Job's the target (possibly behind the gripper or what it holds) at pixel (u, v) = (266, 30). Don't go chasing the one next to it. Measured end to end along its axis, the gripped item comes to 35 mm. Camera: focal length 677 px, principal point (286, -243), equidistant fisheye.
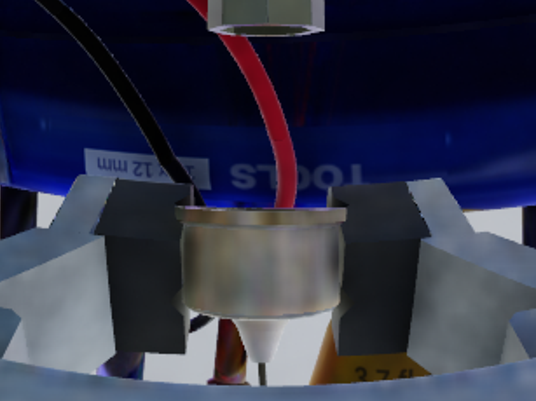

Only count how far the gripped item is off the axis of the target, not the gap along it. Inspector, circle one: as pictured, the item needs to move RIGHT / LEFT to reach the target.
Right

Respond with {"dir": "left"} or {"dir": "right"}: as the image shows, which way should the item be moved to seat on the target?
{"dir": "right"}

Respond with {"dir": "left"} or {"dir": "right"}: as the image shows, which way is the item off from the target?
{"dir": "left"}

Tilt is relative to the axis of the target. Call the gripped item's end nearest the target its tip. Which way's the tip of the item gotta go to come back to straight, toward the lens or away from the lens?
Toward

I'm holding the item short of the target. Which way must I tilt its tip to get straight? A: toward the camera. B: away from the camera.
A
